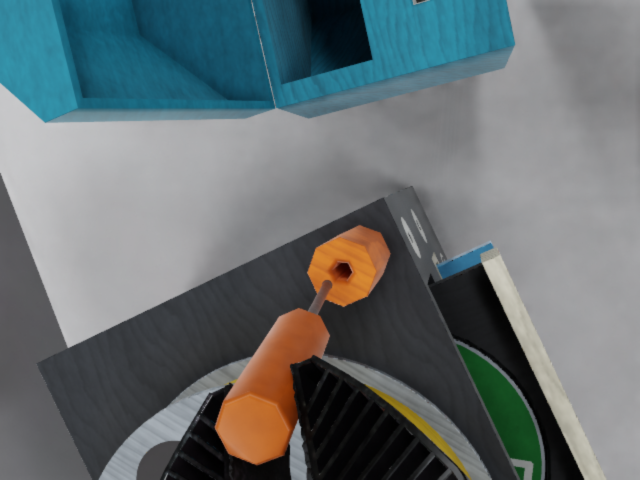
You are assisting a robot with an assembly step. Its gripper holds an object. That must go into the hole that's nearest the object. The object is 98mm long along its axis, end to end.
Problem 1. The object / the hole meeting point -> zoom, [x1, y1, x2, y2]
[280, 220, 380, 320]
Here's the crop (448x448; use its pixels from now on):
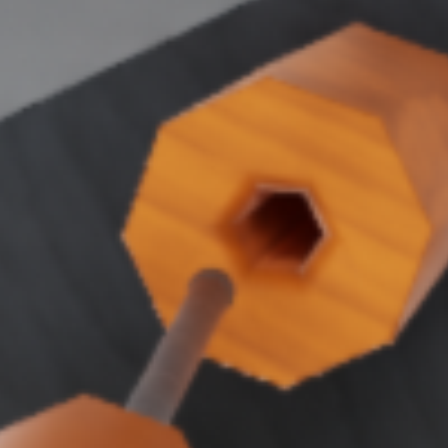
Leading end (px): (214, 285)
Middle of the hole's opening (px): (275, 233)
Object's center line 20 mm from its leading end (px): (172, 366)
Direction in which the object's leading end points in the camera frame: [0.15, -0.21, 0.97]
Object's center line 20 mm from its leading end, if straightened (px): (154, 338)
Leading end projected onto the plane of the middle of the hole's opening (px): (221, 278)
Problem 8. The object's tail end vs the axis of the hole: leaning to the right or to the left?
Right
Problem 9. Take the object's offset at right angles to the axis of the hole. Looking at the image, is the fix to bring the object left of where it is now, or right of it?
The fix is to bring it right.
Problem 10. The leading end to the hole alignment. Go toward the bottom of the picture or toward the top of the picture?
Up
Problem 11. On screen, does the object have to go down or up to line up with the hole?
Up
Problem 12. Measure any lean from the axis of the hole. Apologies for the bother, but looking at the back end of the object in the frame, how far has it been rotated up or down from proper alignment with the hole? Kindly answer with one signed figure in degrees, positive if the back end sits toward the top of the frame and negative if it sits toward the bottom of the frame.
-5.5°
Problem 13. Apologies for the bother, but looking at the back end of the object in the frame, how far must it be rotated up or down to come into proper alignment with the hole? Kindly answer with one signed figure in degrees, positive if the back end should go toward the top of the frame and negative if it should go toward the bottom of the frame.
+5.5°
